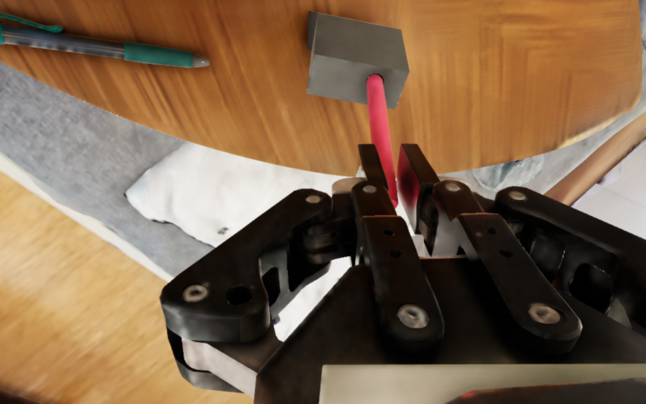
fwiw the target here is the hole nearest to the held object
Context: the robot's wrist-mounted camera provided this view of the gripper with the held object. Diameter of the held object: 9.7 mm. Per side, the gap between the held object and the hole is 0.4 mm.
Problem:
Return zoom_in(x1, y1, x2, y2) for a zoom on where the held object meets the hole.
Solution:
zoom_in(330, 50, 430, 150)
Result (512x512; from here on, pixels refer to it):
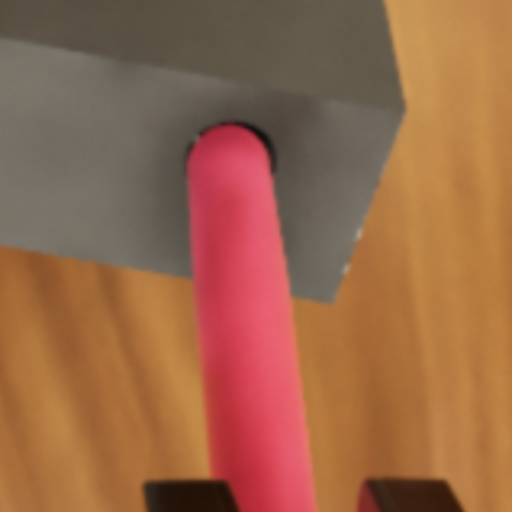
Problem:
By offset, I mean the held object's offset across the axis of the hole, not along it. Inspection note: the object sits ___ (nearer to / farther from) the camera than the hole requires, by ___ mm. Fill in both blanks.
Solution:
Nearer to, 2.4 mm
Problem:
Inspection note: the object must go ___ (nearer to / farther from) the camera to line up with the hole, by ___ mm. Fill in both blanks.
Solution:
Farther from, 2.4 mm
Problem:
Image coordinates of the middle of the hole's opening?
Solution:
x=229, y=163
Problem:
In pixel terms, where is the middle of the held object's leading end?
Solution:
x=226, y=151
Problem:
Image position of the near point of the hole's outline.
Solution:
x=226, y=121
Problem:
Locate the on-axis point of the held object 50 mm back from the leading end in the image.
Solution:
x=255, y=425
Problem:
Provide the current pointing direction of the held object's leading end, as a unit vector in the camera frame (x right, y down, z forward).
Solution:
[0.03, -0.73, 0.68]
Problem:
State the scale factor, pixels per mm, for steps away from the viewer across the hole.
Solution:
7.8
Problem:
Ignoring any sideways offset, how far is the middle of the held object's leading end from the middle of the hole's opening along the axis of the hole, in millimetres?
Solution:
1.3 mm
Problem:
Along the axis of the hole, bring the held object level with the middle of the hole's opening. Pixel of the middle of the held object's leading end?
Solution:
x=225, y=145
